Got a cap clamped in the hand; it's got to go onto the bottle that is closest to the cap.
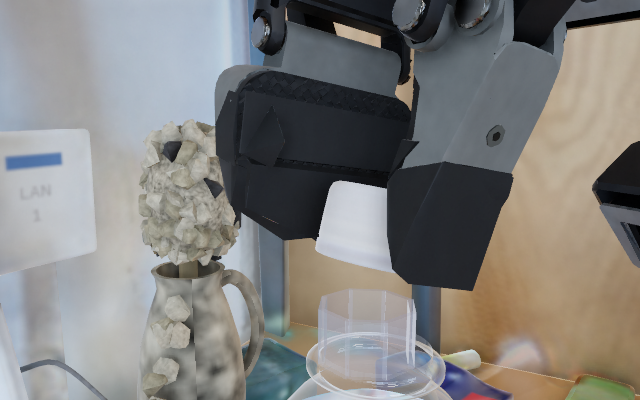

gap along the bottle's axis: 9.9 mm
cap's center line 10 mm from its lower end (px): (383,221)
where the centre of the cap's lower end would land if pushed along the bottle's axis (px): (374,301)

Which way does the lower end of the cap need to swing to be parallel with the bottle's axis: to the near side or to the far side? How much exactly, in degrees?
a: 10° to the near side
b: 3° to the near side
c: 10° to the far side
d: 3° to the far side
c

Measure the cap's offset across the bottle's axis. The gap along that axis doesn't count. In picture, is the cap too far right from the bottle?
Yes

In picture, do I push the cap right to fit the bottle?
No
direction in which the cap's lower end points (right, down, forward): [-0.21, 0.98, 0.01]
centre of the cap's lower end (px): (375,262)

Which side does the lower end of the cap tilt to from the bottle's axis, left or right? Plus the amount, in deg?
left, 11°

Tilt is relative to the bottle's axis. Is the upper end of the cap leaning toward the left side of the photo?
No
